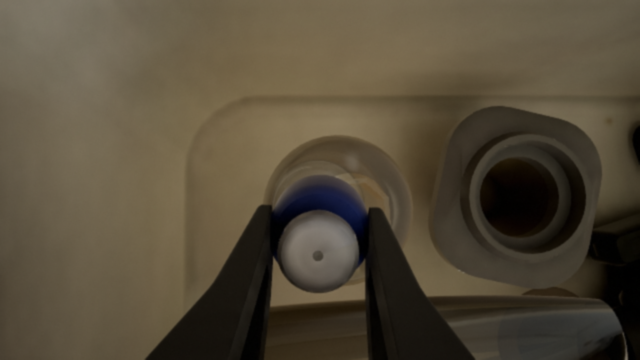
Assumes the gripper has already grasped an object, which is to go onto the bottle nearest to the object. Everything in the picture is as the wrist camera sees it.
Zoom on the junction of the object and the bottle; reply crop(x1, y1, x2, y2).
crop(210, 100, 430, 320)
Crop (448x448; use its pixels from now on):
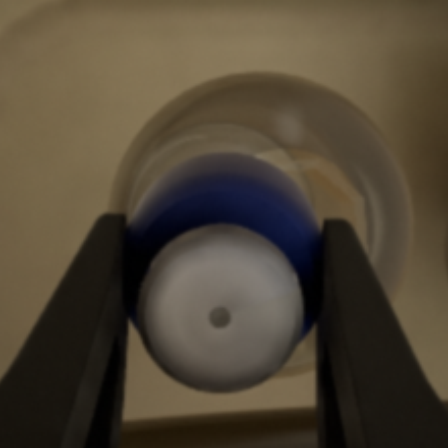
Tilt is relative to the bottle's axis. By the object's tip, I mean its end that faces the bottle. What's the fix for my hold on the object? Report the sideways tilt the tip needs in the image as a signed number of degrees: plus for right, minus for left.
-5°
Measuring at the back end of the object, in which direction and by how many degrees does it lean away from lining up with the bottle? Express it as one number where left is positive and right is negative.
+5°
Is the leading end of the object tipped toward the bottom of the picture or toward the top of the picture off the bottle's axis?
up
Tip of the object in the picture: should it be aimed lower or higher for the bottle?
lower
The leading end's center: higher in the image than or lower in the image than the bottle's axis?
lower
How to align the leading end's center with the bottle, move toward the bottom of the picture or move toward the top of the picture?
up
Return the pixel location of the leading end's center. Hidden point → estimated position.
(224, 247)
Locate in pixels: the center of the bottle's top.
(296, 230)
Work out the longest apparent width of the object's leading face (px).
194
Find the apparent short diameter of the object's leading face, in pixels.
186
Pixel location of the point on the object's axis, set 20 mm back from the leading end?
(221, 290)
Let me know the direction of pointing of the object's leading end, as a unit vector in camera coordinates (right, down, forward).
[0.02, -0.18, 0.98]
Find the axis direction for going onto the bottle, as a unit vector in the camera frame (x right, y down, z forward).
[-0.06, 0.04, 1.00]
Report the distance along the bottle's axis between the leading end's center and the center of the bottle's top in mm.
Can't tell exactly from nearly end-on: probably 0 to 8 mm. A look from the side would help.
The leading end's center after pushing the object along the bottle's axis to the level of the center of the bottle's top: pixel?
(223, 246)
